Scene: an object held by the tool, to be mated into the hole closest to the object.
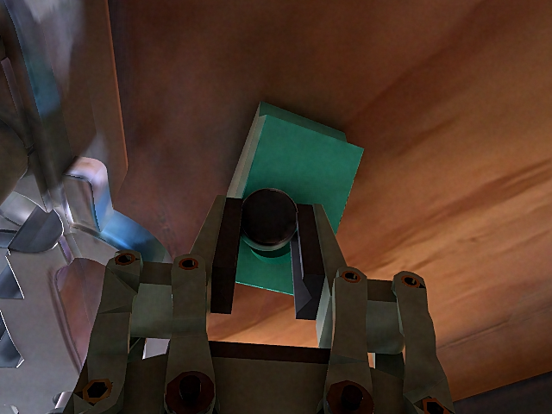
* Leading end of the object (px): (266, 220)
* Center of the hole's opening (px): (278, 233)
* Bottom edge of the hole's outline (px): (278, 264)
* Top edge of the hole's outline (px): (278, 201)
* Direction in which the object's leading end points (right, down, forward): [-0.07, 0.13, 0.99]
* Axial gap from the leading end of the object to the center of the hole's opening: 7.1 mm
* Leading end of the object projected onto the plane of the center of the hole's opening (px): (263, 217)
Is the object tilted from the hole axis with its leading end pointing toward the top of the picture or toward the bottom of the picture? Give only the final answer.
Down
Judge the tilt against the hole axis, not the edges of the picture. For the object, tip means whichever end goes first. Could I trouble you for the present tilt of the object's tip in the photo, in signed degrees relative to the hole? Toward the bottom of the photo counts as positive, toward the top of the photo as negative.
+17°
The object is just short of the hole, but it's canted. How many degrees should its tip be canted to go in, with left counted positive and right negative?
+9°
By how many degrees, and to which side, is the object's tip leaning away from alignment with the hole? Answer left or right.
9 degrees, right
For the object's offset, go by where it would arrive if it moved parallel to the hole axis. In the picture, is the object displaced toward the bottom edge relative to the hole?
No
